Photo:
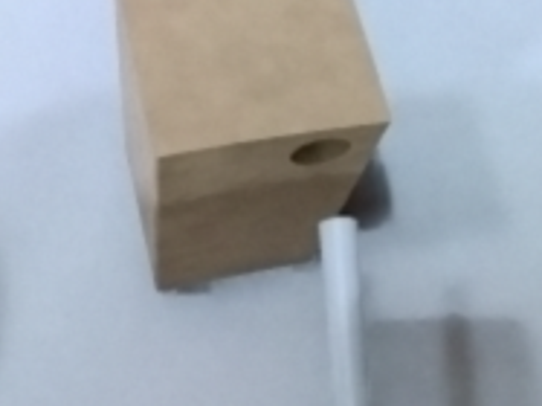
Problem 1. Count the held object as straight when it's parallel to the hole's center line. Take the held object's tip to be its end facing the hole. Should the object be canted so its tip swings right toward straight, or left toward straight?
Left
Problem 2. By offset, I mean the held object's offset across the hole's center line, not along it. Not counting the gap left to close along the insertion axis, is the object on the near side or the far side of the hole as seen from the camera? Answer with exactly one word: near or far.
far
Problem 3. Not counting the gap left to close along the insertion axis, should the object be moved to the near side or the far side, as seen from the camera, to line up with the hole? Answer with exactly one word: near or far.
near
